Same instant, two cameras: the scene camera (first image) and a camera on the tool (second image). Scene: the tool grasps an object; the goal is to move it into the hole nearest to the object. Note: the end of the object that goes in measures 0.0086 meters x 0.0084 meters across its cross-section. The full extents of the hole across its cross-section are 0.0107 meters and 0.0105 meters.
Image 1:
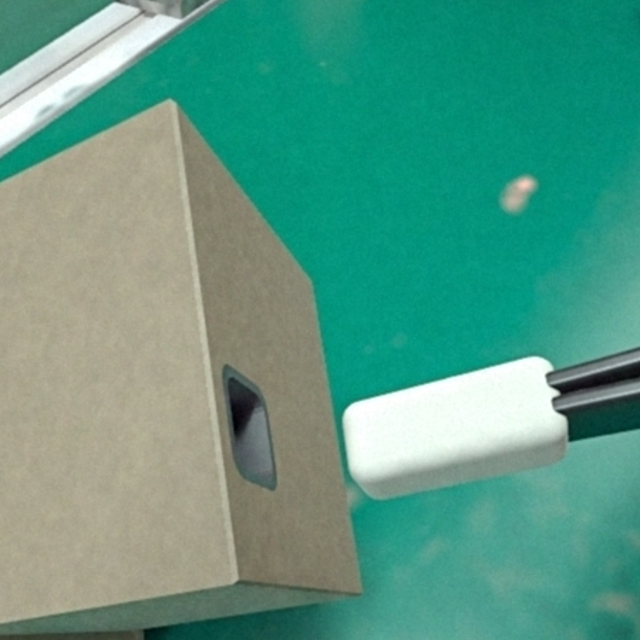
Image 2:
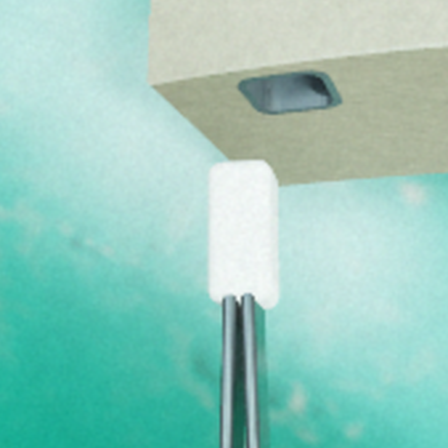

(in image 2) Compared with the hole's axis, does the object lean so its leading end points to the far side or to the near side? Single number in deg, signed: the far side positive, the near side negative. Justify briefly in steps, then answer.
If it were straight, the object would be seen about 70° from end-on
It's seen about 71° from end-on
Its back end leans 71 - 70 = 1° to the far side, so its leading end points to the near side
Answer: -1

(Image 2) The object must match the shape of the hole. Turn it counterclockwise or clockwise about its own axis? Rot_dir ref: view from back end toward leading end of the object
Counterclockwise

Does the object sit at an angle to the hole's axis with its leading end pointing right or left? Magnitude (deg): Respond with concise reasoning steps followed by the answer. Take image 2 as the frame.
Leading end at [243, 167]
30 mm back along its center line: [244, 390]
If it were straight, that would be at [243, 390]
The difference has a component of 0.9 px right
At about 7.74 px/mm, that's 0.9 / 7.74 = 0.1 mm
Its back end leans asin(0.1 / 30) = 0° that way
Answer: 0°

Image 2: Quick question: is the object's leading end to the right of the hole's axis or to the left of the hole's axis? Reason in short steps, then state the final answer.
Leading end at [243, 167], hole at [290, 93]
Gap along the axis ≈ 11.2 mm
Pushed straight in, it lands at [243, 92]
Its miss has a component of 47.3 px left
Scale that way ≈ 7.25 px/mm
Offset = 47.3 / 7.25 = 6.5 mm
Answer: Left

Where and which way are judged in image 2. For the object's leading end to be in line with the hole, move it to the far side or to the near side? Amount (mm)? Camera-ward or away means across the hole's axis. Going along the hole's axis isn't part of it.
Far side, 0.3 mm

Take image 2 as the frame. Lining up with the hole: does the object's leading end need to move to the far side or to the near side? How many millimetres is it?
Far side, 0.3 mm
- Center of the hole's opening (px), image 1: [251, 429]
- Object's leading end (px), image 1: [353, 455]
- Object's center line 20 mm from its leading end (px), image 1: [573, 405]
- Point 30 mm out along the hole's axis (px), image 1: [545, 352]
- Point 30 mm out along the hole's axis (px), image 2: [293, 304]
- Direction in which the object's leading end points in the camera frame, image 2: [-0.01, -1.00, 0.02]
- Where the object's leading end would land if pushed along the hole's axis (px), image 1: [250, 479]

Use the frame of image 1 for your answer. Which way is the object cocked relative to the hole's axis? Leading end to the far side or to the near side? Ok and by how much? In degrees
Near side, 1°

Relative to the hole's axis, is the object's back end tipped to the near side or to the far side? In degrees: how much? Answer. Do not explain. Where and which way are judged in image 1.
Far side, 1°
